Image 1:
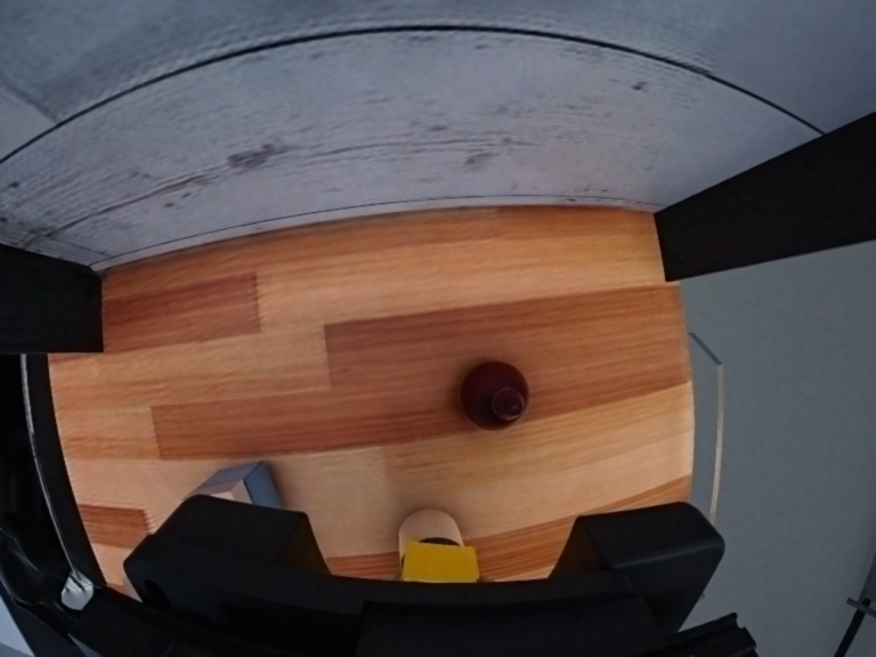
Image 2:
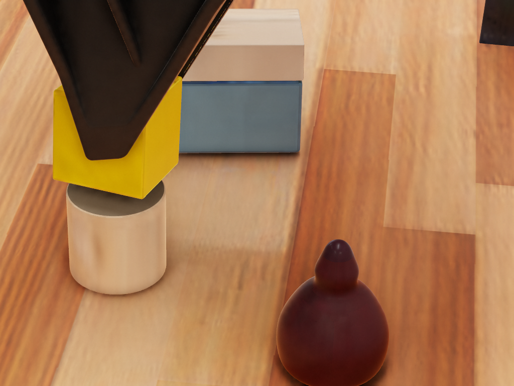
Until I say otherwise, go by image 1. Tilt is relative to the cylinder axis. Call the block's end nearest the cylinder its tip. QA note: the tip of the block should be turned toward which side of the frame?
Left
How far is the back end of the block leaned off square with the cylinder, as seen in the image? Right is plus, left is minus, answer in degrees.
-7°
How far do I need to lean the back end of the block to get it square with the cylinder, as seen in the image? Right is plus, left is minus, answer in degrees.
7°
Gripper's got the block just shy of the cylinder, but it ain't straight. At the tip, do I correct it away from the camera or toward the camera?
Toward
